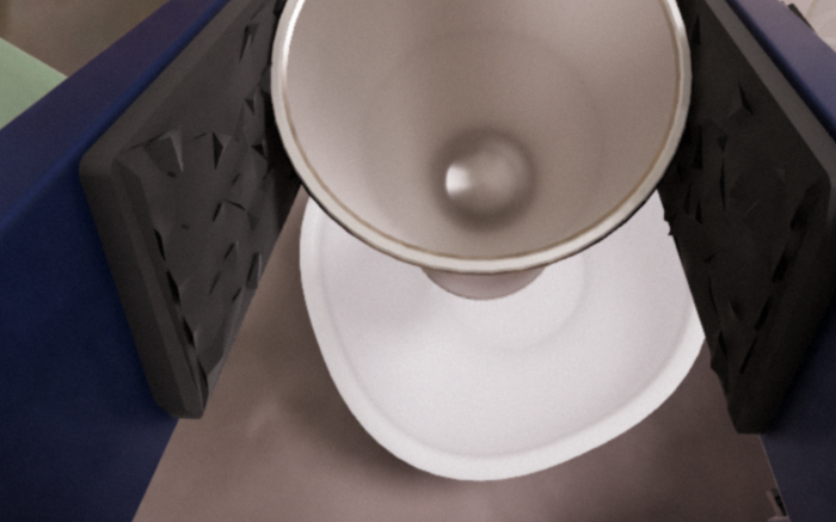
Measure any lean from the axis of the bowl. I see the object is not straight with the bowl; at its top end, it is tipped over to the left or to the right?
It is tipped to the right.

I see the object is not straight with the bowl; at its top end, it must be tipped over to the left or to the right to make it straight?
It must be tipped to the left.

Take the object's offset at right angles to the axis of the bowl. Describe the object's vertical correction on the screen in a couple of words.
Move it down

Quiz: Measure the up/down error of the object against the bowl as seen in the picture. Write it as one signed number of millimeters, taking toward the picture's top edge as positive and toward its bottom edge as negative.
+4.3 mm
